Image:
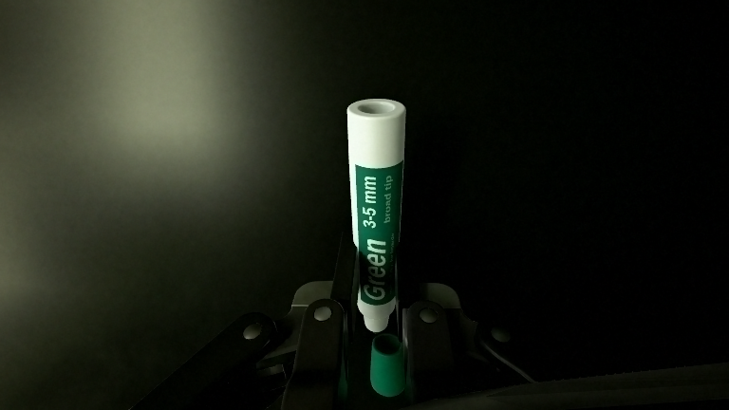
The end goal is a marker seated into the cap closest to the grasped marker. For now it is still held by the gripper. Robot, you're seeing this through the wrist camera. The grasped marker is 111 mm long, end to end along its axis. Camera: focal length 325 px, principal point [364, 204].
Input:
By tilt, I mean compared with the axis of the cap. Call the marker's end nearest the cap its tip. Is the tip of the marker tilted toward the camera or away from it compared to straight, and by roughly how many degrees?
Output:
Away from the camera, 18°
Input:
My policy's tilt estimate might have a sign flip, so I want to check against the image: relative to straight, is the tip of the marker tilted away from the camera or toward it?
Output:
The tip is tilted away from the camera.
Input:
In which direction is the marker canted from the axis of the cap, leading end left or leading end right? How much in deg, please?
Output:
0°
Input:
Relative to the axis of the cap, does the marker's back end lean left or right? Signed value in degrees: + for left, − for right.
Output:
0
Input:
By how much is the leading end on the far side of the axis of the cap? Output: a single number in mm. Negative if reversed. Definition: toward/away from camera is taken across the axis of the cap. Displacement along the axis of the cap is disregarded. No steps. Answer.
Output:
+0.1
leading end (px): [376, 331]
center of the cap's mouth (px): [387, 343]
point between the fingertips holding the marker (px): [376, 249]
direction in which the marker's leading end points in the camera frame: [0.02, 0.82, 0.58]
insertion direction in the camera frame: [0.01, 0.95, 0.30]
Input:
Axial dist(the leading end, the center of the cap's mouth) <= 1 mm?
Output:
no
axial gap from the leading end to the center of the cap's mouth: 7.2 mm
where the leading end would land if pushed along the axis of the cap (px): [376, 343]
